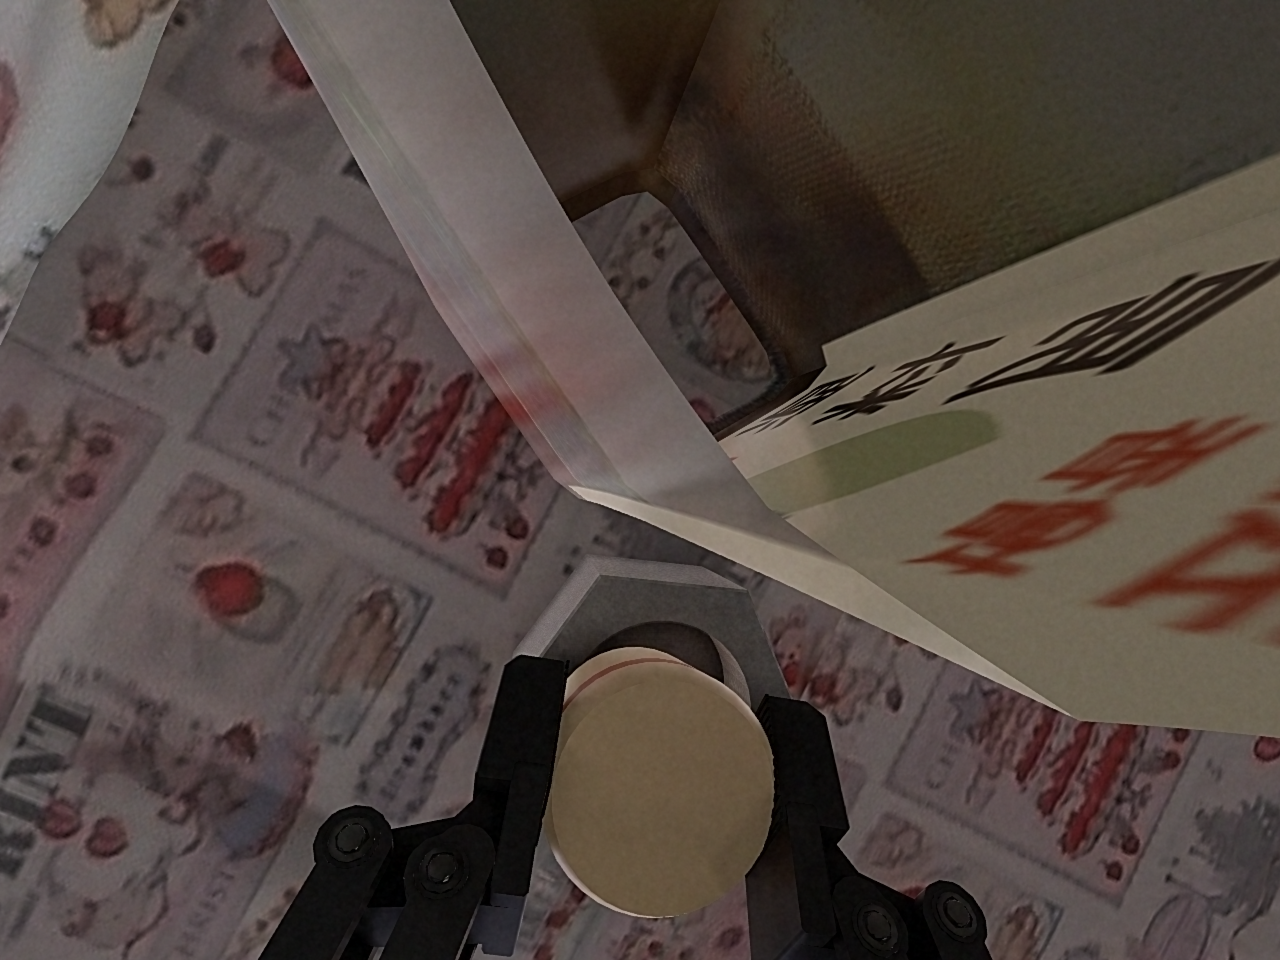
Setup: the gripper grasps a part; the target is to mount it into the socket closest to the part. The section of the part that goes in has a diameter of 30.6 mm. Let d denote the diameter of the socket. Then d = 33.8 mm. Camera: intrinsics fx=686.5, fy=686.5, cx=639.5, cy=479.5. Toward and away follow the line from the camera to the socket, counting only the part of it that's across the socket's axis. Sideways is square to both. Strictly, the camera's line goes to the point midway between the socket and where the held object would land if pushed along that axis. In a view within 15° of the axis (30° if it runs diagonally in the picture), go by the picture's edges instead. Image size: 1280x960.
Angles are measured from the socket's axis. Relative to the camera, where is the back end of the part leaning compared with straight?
Toward the camera
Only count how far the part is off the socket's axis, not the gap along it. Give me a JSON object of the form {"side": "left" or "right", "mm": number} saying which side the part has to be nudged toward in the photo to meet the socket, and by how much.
{"side": "right", "mm": 5.6}
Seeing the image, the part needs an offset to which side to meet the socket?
The right
